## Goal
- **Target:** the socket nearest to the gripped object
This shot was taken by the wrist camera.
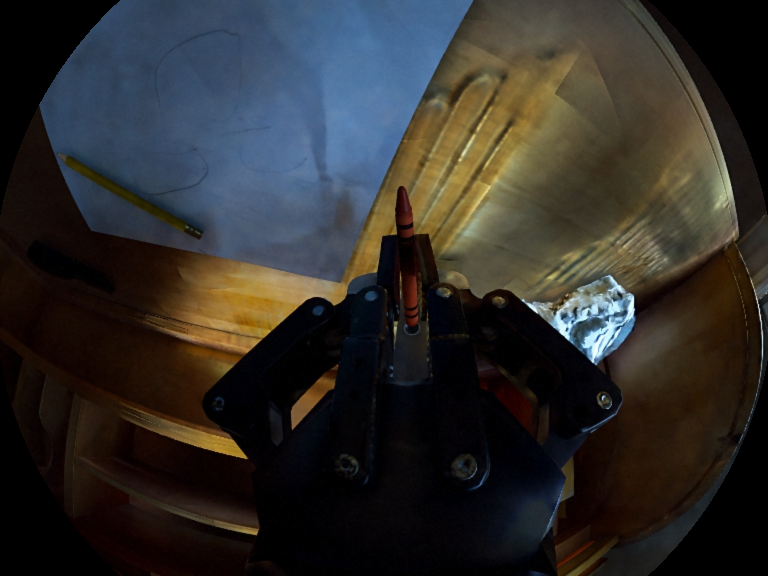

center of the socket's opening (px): [412, 327]
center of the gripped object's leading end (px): [411, 322]
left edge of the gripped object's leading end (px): [405, 322]
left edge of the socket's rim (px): [404, 328]
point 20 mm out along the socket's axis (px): [410, 313]
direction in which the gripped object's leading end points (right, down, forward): [0.11, 0.74, 0.66]
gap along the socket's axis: 9.1 mm
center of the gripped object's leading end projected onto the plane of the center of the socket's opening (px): [412, 328]

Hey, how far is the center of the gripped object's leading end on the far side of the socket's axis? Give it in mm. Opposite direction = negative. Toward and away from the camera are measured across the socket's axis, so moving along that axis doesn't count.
-0.2

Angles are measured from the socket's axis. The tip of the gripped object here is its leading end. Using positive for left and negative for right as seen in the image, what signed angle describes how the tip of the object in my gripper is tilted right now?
2°

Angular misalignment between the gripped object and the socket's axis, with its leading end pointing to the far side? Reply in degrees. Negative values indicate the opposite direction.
-15

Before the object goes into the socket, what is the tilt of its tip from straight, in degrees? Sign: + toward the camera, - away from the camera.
+15°
